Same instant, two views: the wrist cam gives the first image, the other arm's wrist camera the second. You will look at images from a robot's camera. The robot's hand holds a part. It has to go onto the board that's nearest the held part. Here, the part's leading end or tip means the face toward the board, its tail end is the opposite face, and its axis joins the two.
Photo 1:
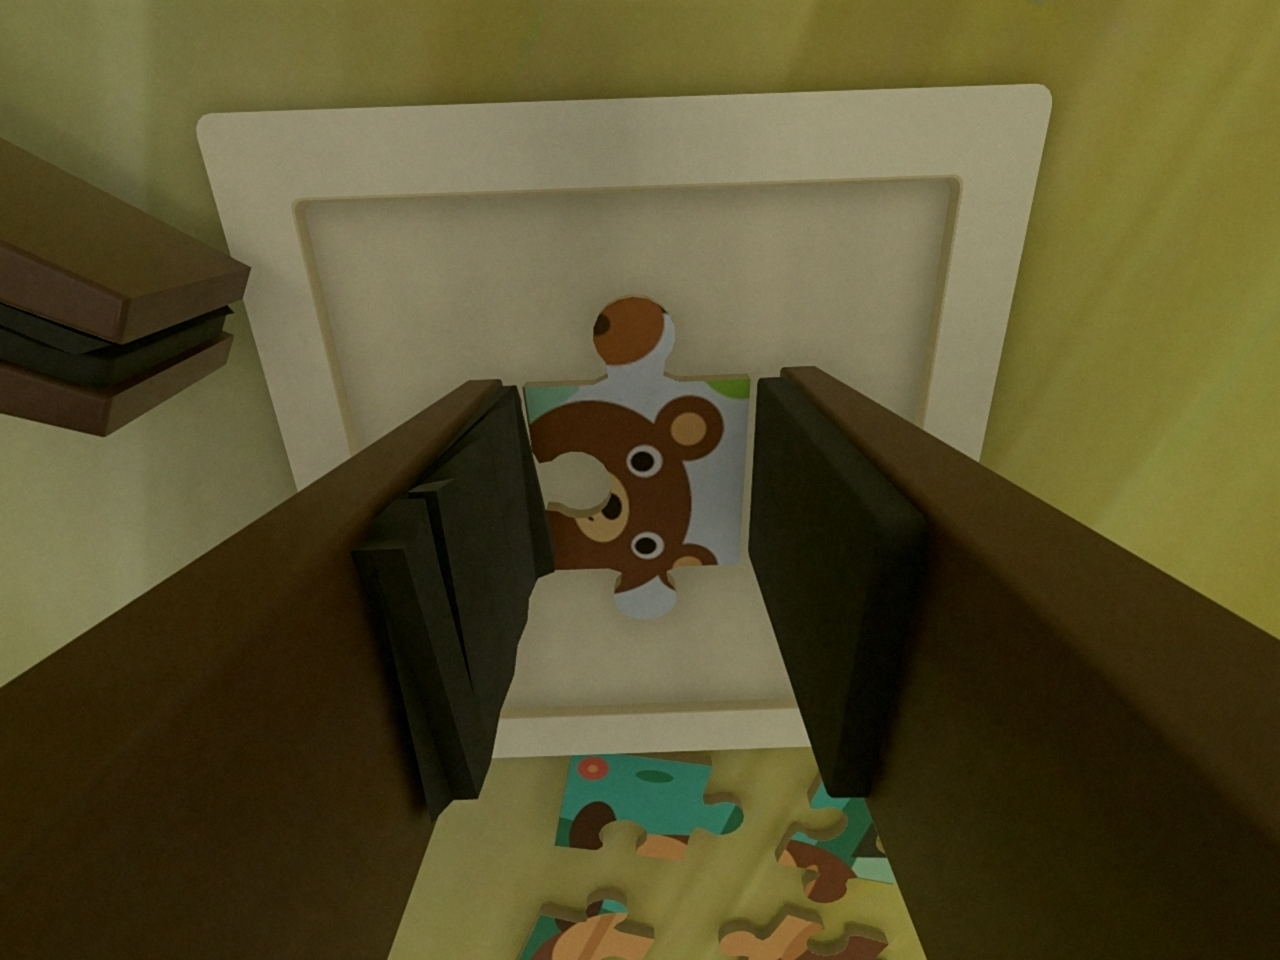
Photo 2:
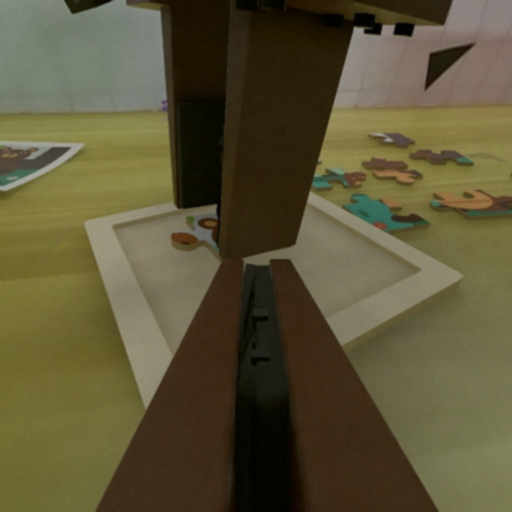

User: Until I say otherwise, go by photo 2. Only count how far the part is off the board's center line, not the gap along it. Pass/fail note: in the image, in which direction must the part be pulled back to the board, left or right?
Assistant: Right

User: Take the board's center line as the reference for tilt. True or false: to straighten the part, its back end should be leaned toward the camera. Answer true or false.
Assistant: true

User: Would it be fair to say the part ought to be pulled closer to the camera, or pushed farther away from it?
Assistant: pushed

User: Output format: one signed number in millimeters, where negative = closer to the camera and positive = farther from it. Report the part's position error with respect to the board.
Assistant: -2.8

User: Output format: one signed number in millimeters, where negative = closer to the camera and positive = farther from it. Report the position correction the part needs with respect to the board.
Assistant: 2.8

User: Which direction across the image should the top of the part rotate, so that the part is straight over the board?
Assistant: Left

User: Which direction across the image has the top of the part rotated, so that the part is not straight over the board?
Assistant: Right

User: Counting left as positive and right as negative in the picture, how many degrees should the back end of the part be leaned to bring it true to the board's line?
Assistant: 7°
